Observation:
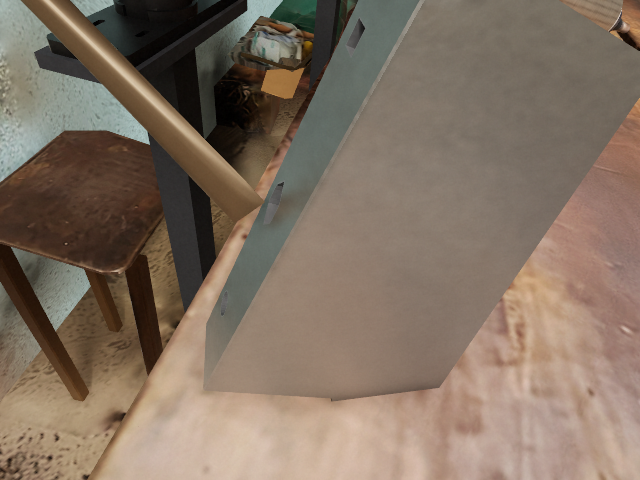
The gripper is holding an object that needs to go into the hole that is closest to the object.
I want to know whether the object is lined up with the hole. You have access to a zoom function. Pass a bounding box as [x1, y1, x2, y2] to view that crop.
[90, 50, 350, 310]
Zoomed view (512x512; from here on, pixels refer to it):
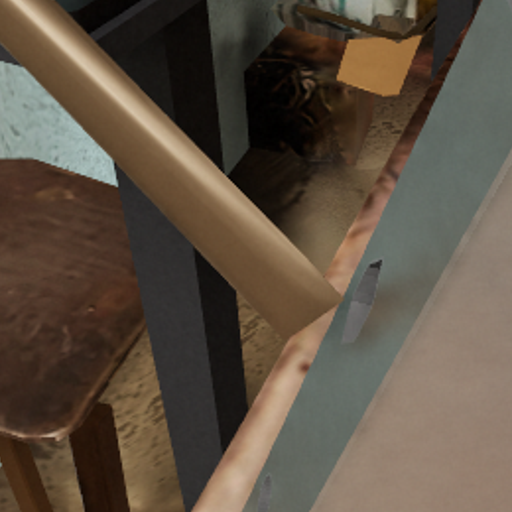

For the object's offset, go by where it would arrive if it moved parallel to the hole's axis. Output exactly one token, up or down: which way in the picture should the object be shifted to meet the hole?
up

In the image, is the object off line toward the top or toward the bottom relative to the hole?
Toward the bottom

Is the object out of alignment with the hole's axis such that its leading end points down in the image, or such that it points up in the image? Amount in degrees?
Down, 33°

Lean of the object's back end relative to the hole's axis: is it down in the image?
No

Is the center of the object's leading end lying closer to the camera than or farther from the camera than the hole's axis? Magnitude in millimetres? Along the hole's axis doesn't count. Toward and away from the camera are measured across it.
Farther, 9.0 mm

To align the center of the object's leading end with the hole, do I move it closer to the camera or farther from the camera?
Closer
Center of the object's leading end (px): [314, 320]
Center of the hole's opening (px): [361, 301]
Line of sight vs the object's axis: 78°
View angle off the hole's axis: 74°
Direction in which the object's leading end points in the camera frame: [0.63, 0.69, 0.36]
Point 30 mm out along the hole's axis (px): [139, 245]
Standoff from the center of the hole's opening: 3.8 mm
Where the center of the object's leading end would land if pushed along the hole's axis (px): [338, 326]
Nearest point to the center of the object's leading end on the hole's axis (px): [336, 295]
